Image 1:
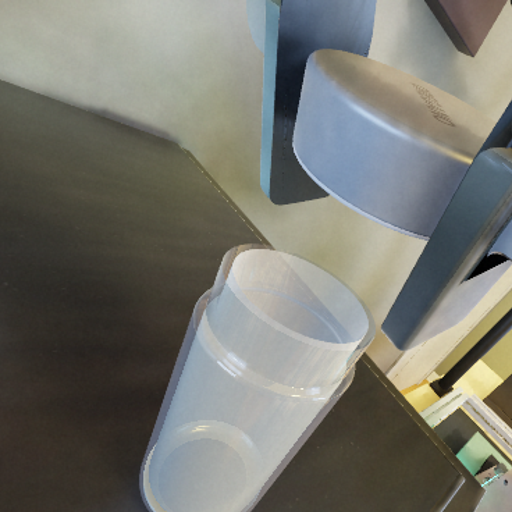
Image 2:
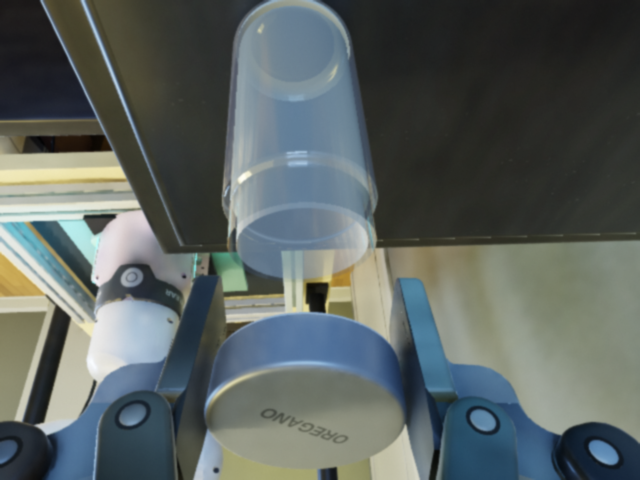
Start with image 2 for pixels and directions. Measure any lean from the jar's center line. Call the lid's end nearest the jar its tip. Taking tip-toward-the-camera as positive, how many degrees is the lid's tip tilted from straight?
-18 degrees

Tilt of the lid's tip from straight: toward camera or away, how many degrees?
Away, 18°

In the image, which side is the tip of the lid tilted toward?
Right

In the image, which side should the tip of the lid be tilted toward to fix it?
Left

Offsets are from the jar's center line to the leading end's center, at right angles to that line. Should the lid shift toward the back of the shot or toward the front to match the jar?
Toward the front

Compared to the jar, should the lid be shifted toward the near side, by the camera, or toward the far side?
Toward the near side, 7.8 mm.
